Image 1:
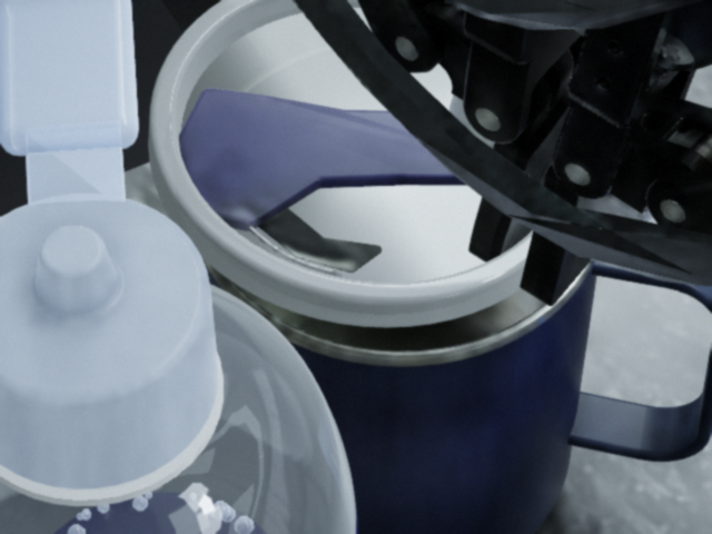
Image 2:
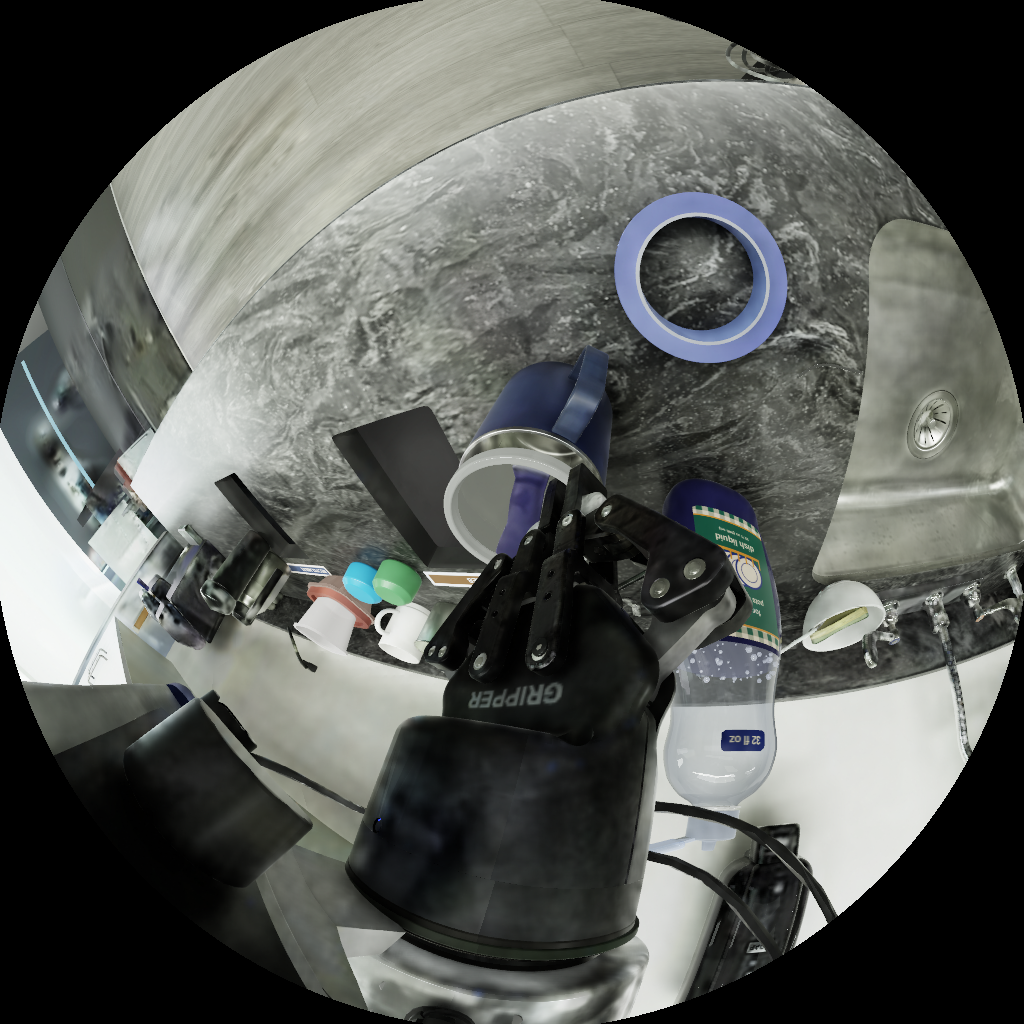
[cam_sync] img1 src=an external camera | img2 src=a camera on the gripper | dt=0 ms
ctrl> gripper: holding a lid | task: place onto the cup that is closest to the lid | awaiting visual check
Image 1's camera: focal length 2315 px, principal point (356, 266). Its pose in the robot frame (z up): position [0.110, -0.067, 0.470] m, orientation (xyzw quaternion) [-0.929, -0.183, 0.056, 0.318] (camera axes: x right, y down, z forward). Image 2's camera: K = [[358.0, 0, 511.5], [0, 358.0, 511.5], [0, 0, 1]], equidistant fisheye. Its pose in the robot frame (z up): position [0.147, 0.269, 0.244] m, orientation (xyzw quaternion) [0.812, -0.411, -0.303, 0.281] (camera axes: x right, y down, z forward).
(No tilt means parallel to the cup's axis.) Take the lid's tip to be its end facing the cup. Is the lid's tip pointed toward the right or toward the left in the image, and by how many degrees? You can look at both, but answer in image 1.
Toward the left, 5.0°
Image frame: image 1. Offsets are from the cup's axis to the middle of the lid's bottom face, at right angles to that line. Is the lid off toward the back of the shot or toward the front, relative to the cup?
Toward the front
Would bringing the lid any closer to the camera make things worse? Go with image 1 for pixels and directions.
Yes
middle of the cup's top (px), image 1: (397, 187)
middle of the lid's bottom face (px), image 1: (369, 150)
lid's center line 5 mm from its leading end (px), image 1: (371, 134)
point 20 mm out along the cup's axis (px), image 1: (400, 124)
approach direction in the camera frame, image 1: [-0.01, 0.61, 0.79]
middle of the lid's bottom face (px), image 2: (522, 515)
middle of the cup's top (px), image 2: (528, 493)
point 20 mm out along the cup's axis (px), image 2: (519, 517)
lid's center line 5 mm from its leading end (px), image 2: (520, 521)
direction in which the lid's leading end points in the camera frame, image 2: [0.25, -0.65, 0.72]
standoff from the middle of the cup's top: 12 mm
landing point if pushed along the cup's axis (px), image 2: (527, 500)
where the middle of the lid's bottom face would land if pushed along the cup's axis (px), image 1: (368, 189)
